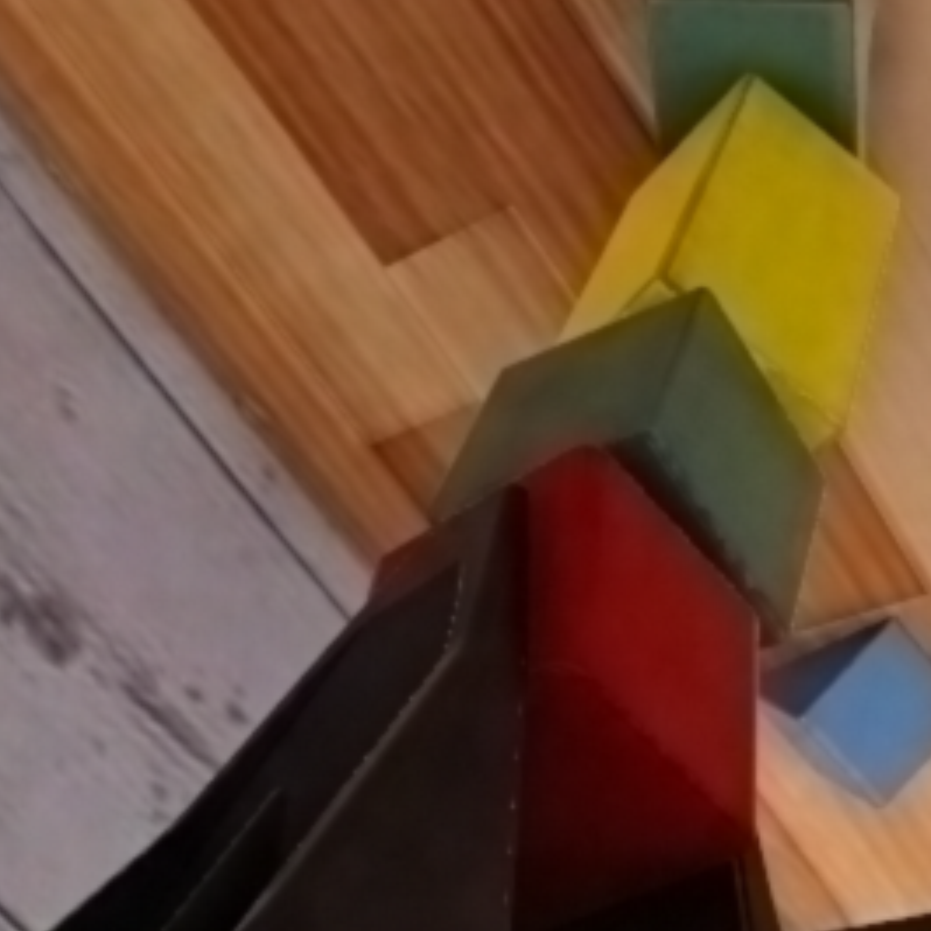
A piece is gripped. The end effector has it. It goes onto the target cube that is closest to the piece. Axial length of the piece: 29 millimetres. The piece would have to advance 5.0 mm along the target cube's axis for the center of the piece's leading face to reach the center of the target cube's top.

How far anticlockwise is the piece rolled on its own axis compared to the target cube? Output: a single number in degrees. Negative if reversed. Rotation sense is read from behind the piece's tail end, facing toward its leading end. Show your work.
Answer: Across its leading end, its midline runs from (457, 647) to (684, 530)
Matched to the target cube, that would run from (450, 640) to (691, 538)
So it's rolled about 5° anticlockwise
Answer: 5

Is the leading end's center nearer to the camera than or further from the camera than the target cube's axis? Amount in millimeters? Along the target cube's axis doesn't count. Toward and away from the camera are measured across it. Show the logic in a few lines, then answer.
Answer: Leading end at (566, 591), target cube at (604, 581)
Gap along the axis ≈ 5.0 mm
Pushed straight on, it lands at (579, 560)
Its miss has a component of 9.8 px nearer to the camera
Scale that way ≈ 7.12 px/mm
Offset = 9.8 / 7.12 = 1.4 mm
Answer: Nearer, 1.4 mm

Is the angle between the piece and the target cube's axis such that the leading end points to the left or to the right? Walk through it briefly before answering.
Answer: Leading end at (566, 591)
20 mm back along its center line: (548, 739)
If it were straight, that would be at (510, 729)
The difference has a component of 38.9 px to the right
At about 10.8 px/mm, that's 38.9 / 10.8 = 3.6 mm
Its tail end leans asin(3.6 / 20) = 10° that way, so its leading end points to the left
Answer: Left

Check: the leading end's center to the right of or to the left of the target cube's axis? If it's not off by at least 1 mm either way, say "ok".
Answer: Left
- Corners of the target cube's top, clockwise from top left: (416, 517), (651, 428), (794, 646), (565, 711)
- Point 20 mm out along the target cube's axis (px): (553, 714)
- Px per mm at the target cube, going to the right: 9.7
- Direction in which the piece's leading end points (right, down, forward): [0.10, -0.72, 0.69]
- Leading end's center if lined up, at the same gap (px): (592, 612)
